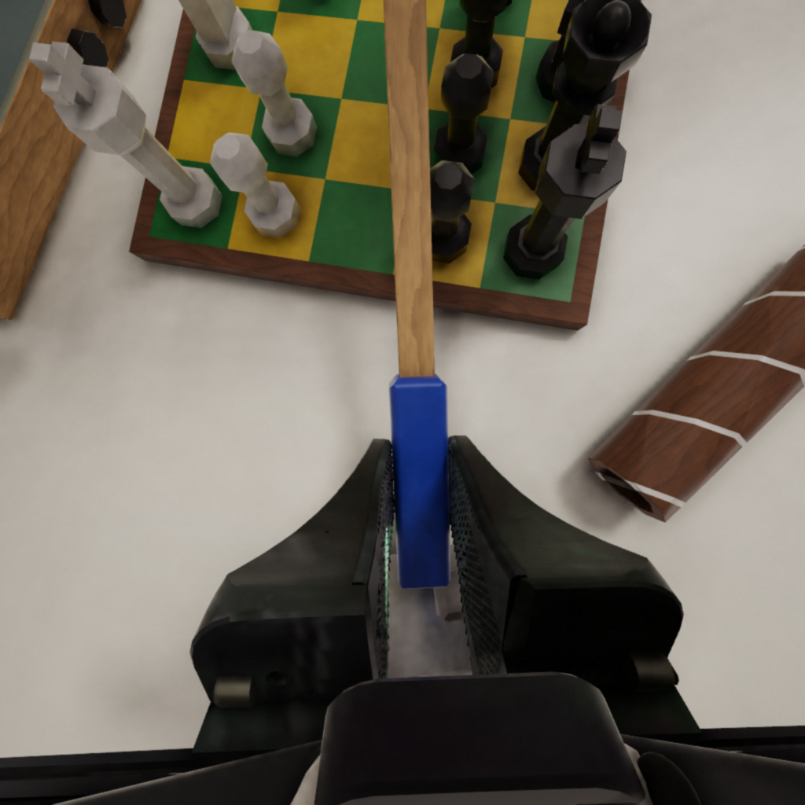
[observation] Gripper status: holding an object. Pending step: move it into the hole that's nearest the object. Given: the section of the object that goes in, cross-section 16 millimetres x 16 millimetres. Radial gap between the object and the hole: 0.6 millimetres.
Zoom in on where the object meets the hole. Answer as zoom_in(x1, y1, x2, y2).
zoom_in(320, 410, 560, 650)
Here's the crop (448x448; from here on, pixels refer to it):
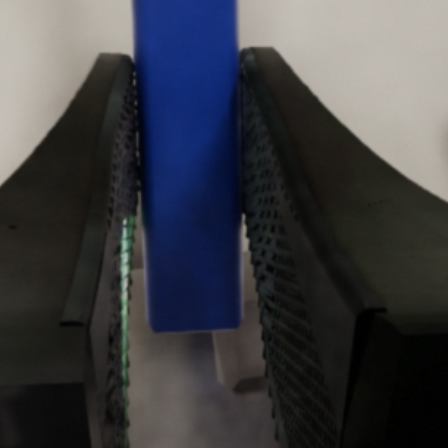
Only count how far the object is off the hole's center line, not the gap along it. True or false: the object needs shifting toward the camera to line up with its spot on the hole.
True
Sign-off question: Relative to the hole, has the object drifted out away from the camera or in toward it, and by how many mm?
Out away from the camera, 6 mm
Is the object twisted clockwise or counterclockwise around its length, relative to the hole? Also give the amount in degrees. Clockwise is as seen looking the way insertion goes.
Counterclockwise, 2°
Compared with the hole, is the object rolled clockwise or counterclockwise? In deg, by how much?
Counterclockwise, 2°
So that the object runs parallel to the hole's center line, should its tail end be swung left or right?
Left
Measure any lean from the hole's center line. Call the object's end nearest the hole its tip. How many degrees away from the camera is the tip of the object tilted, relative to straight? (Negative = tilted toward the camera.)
-12°
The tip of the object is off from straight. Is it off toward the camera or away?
toward
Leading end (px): (193, 310)
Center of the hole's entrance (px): (265, 340)
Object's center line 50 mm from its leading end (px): (183, 29)
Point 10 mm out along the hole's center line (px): (257, 297)
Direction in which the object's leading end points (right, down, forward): [0.04, 0.98, 0.21]
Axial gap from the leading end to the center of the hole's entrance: 3 mm
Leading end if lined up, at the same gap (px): (262, 326)
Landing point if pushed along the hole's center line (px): (196, 324)
